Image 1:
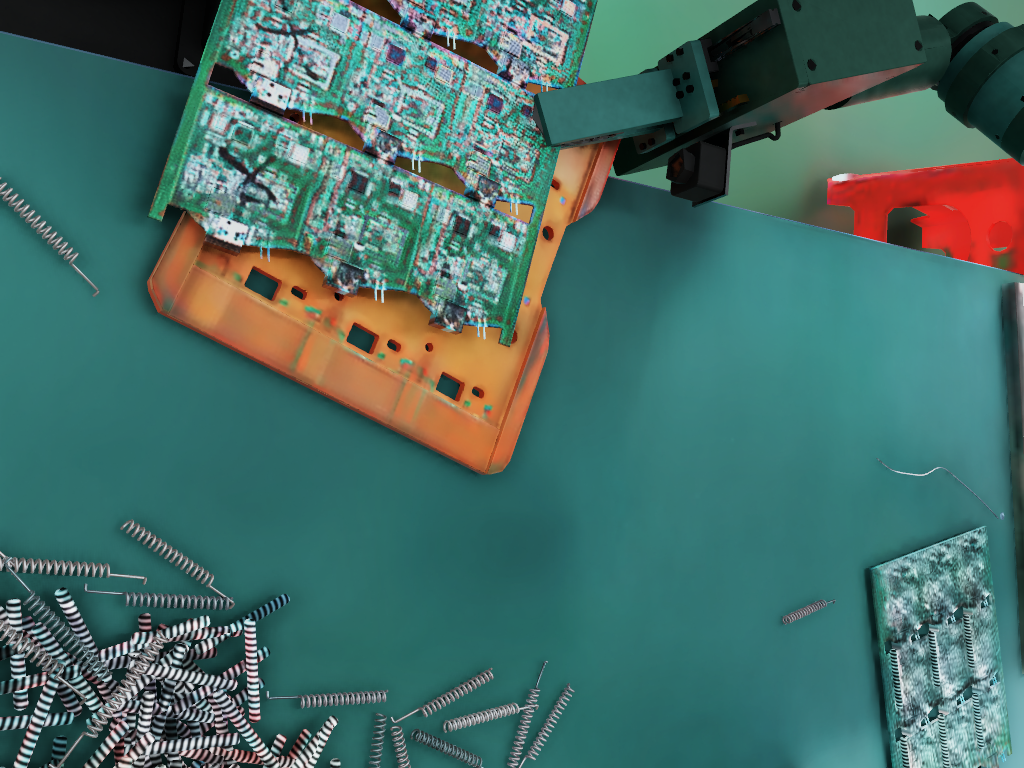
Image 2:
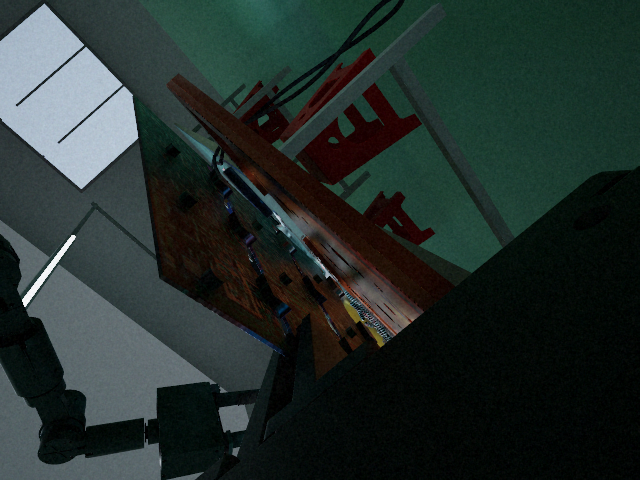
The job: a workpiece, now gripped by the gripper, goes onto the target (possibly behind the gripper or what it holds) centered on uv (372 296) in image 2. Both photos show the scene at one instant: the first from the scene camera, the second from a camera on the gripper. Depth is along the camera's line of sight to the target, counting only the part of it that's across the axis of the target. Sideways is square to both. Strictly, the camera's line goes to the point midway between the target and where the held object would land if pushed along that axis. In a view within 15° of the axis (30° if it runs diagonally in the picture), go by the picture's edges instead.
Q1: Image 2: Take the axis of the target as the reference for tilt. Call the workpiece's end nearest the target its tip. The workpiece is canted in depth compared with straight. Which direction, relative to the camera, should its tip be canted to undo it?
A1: Away from the camera
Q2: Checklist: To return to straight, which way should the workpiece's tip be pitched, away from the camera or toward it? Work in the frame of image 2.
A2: The tip should be pitched 8.1° away from the camera.
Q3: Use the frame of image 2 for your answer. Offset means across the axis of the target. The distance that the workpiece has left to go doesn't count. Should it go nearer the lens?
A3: Yes
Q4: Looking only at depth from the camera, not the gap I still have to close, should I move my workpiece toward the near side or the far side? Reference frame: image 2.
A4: Toward the near side.
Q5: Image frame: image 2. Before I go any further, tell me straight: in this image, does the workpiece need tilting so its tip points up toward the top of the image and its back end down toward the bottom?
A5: Yes
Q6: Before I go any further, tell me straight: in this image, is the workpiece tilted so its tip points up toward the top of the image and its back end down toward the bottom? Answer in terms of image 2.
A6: No
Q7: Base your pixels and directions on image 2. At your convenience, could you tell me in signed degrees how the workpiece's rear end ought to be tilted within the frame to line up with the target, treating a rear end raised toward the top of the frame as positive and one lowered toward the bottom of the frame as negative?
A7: -3.4°
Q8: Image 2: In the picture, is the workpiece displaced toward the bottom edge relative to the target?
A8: No
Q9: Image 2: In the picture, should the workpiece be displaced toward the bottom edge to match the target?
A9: Yes
